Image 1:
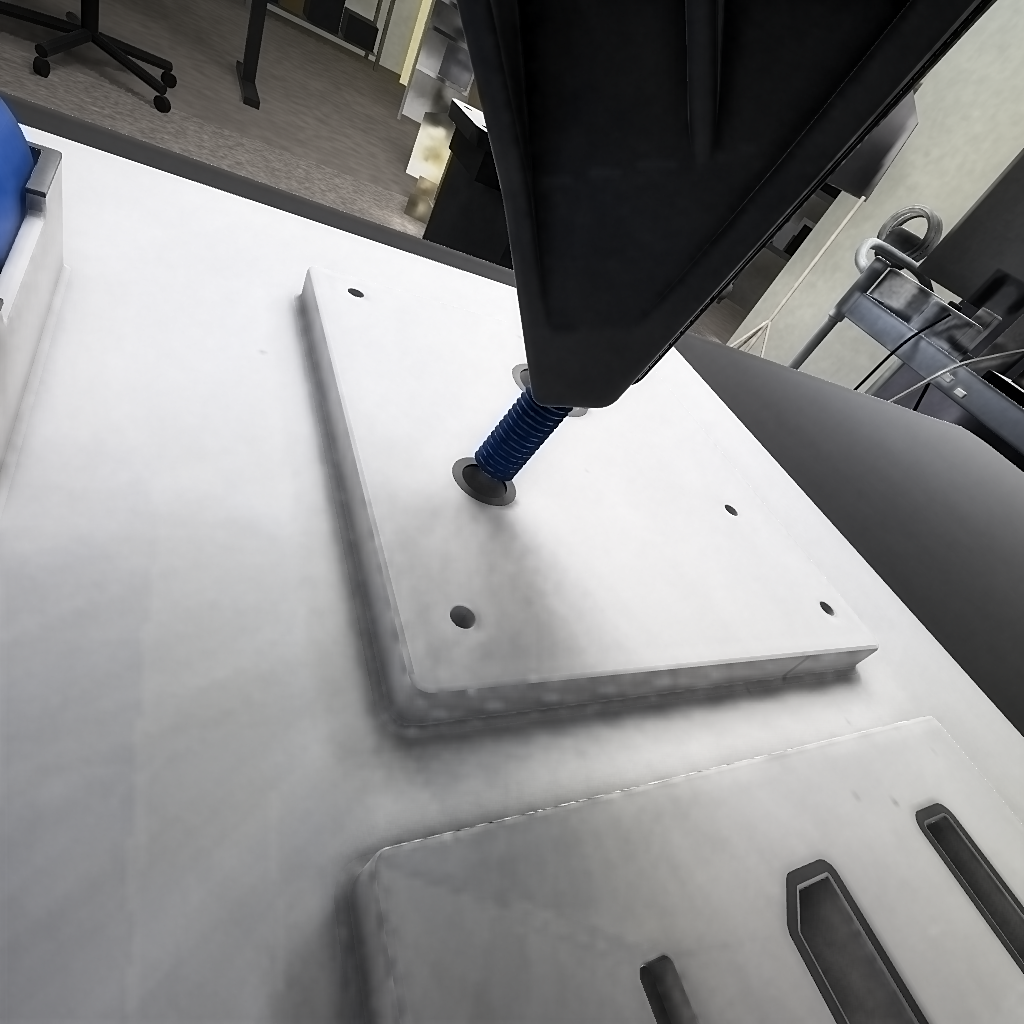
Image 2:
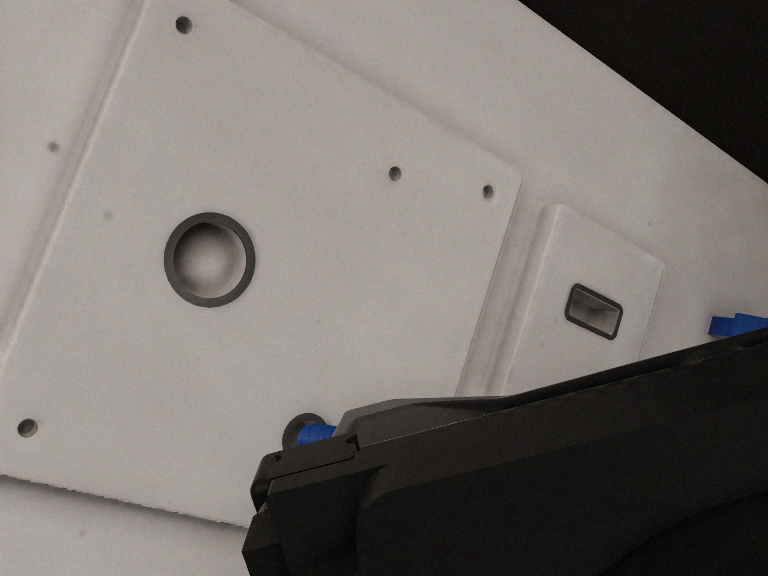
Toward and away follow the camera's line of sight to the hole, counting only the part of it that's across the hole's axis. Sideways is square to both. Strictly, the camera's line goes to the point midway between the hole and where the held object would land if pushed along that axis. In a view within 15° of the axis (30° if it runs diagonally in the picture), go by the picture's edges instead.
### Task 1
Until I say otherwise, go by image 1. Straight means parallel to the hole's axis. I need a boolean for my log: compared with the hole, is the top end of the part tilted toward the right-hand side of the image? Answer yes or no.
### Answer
yes
